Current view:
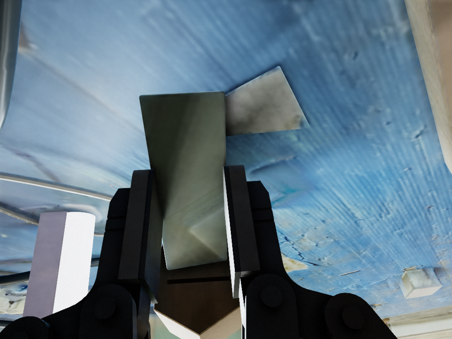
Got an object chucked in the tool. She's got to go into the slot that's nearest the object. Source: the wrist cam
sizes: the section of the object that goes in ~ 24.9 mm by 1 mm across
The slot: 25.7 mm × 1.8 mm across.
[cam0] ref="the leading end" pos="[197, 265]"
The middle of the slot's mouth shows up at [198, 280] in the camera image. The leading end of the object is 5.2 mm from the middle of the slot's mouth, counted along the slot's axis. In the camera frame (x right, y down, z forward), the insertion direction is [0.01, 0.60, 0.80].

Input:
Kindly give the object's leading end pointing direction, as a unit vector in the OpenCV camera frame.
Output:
[0.02, 0.87, 0.49]
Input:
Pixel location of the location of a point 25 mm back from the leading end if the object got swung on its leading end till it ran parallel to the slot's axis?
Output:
[191, 238]
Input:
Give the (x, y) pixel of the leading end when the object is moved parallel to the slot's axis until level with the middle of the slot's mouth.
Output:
[198, 269]
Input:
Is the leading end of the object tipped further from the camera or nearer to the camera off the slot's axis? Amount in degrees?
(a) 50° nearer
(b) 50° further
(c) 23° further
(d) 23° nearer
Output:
d
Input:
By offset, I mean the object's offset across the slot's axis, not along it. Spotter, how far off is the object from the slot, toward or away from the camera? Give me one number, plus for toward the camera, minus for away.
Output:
-4.1 mm
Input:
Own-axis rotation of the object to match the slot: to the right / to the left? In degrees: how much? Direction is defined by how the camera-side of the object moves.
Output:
7° left
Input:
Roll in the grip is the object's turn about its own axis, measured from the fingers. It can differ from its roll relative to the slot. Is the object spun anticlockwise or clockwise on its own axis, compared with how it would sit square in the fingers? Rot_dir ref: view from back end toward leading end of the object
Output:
anticlockwise
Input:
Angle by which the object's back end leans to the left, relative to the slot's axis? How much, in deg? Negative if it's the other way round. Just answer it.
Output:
-6
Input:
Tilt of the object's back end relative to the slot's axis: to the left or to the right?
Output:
right
